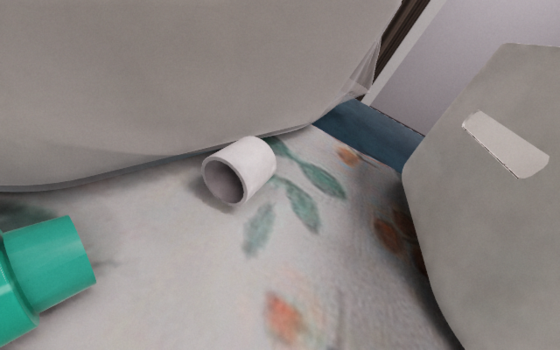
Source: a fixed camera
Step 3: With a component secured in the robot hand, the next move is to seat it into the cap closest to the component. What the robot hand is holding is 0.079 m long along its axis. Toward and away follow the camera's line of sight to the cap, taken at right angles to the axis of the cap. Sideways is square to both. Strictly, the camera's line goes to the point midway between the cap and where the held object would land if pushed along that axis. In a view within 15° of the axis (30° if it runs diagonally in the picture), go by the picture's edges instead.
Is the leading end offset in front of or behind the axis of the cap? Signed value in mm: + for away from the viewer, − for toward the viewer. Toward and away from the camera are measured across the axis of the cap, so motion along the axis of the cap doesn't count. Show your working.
Leading end at (82, 249), cap at (223, 183)
Gap along the axis ≈ 42.5 mm
Pushed straight in, it lands at (205, 173)
Its miss has a component of 8.4 px away from the viewer
Scale that way ≈ 1.36 px/mm
Offset = 8.4 / 1.36 = 6.2 mm
So: +6.2
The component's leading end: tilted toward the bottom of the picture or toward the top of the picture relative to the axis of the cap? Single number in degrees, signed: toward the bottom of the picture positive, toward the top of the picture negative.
+15
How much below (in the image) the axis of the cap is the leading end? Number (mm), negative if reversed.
-7.6
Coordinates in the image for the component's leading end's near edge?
(84, 245)
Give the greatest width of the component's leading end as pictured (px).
74 px
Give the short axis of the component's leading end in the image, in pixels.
5 px
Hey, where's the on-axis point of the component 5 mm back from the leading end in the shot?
(54, 260)
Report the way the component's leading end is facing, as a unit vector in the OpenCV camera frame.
[0.58, -0.25, 0.77]
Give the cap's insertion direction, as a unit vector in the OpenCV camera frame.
[0.46, -0.48, 0.75]
